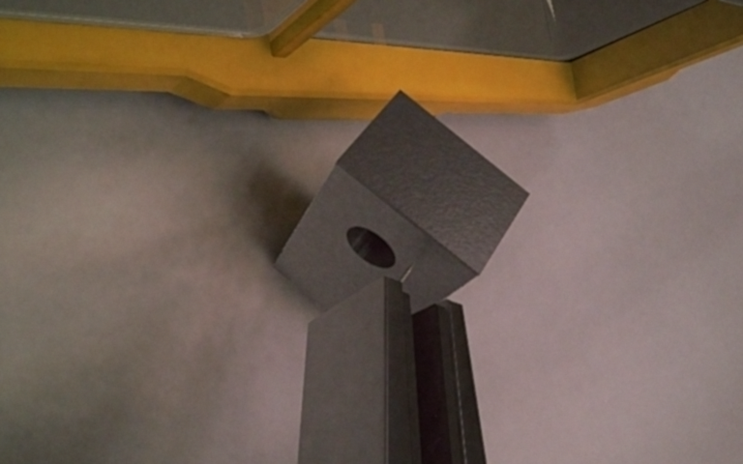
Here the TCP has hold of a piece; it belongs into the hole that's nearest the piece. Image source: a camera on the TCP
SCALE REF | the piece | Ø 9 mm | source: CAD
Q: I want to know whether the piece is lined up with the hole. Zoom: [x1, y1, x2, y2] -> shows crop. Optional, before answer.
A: [280, 150, 560, 430]
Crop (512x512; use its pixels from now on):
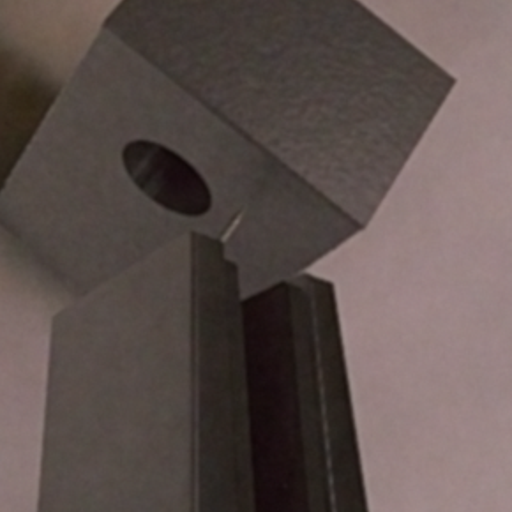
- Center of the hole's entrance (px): (166, 178)
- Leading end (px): (246, 205)
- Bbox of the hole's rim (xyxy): [121, 139, 212, 216]
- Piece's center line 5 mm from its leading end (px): (223, 237)
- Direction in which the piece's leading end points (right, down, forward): [0.55, -0.70, 0.45]
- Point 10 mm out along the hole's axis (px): (120, 238)
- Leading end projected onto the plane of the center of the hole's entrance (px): (248, 202)
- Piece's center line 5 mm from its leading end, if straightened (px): (224, 236)

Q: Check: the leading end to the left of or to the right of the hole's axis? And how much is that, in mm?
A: 9.4 mm right

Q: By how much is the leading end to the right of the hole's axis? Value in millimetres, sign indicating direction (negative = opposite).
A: 9.4

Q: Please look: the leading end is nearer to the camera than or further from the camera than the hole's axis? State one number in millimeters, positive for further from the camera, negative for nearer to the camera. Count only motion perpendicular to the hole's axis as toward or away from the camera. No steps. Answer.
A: -6.8

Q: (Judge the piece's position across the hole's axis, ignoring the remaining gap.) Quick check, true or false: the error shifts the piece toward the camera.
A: True

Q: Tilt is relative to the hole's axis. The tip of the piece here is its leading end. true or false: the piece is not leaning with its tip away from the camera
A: true
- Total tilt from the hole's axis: 4.2°
